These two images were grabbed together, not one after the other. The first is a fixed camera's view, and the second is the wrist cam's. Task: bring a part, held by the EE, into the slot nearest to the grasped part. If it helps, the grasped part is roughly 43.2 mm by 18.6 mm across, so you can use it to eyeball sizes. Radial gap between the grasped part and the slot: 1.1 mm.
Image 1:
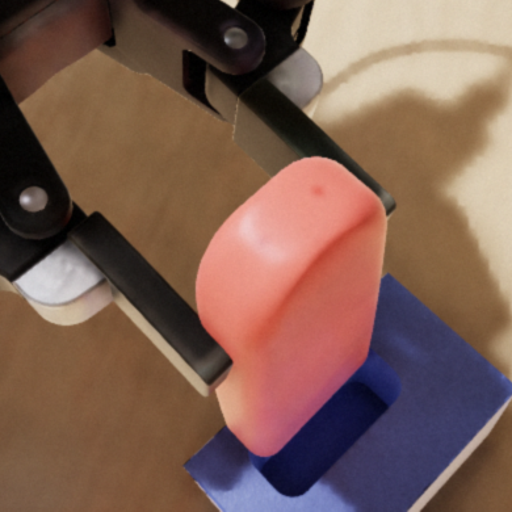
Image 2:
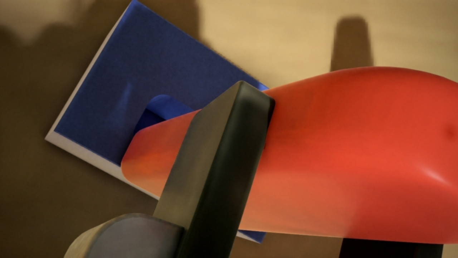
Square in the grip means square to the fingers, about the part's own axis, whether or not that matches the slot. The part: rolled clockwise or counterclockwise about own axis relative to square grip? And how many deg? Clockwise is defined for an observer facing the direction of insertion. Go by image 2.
0 degrees
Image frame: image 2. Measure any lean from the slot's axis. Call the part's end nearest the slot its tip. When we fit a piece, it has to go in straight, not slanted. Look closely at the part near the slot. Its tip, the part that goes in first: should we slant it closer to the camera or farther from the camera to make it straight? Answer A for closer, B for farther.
B
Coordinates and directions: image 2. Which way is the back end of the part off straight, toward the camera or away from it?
Away from the camera, by 3°.
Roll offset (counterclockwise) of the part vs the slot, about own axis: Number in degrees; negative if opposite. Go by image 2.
1
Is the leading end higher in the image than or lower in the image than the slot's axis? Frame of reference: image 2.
lower
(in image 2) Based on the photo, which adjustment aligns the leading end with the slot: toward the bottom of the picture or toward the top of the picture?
up
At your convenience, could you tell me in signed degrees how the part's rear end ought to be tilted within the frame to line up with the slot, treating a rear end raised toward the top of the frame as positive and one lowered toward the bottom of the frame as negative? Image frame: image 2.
-3°
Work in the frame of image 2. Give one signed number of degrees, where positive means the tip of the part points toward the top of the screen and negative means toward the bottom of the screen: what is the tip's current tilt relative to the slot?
-3
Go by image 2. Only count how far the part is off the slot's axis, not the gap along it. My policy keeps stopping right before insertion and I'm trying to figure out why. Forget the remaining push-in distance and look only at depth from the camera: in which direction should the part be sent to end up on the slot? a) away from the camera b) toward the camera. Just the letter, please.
a
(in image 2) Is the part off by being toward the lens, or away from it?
Toward the lens, 6.0 mm.
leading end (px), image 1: [298, 382]
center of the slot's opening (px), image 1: [326, 416]
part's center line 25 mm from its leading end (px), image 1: [297, 358]
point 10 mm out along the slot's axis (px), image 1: [325, 406]
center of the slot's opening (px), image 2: [200, 149]
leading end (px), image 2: [186, 178]
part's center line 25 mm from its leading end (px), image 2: [217, 175]
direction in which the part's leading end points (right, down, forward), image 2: [-0.43, 0.12, 0.89]
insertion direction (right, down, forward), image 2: [-0.39, 0.07, 0.92]
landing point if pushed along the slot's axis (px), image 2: [183, 178]
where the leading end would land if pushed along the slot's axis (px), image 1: [298, 386]
